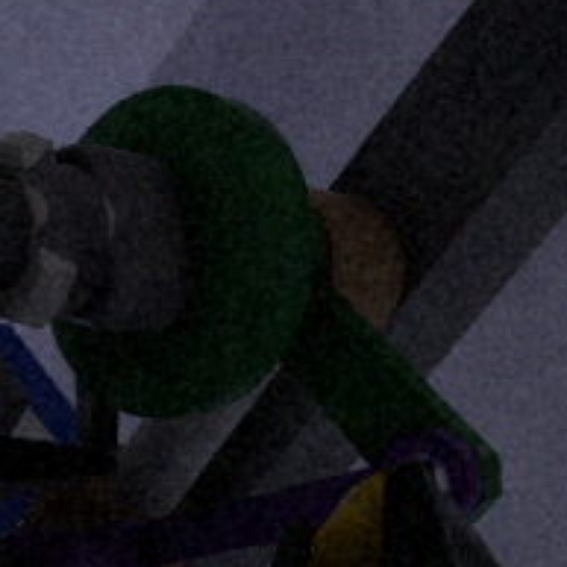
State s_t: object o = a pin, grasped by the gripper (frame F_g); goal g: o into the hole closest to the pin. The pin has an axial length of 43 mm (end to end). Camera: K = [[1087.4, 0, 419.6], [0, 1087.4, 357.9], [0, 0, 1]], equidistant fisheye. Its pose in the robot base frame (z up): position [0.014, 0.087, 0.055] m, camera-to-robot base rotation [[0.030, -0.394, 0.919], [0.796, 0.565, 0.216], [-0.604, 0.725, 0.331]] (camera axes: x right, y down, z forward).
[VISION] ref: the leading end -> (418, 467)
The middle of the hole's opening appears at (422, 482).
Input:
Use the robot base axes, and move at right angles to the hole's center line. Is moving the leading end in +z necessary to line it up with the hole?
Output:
yes

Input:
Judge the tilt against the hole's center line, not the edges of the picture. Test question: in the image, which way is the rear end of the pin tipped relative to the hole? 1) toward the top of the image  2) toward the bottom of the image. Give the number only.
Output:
2

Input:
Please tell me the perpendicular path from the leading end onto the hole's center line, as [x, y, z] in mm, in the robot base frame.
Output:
[-1.0, 1.4, 2.5]

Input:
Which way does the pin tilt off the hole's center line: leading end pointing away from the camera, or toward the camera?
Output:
away

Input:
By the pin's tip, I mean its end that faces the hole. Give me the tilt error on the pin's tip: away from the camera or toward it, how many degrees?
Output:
Away from the camera, 13°

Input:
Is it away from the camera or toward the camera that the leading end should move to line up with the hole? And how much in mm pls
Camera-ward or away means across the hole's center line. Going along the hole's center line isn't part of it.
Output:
away, 1.0 mm

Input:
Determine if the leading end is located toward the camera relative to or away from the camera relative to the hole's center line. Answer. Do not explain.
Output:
toward

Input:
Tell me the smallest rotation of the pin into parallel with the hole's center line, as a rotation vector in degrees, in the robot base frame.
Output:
[-1, 1, 21]
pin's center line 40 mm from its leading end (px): (360, 557)
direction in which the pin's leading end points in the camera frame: [0.20, -0.23, 0.95]
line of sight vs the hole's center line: 29°
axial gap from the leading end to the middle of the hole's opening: 2.3 mm
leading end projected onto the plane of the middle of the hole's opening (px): (424, 466)
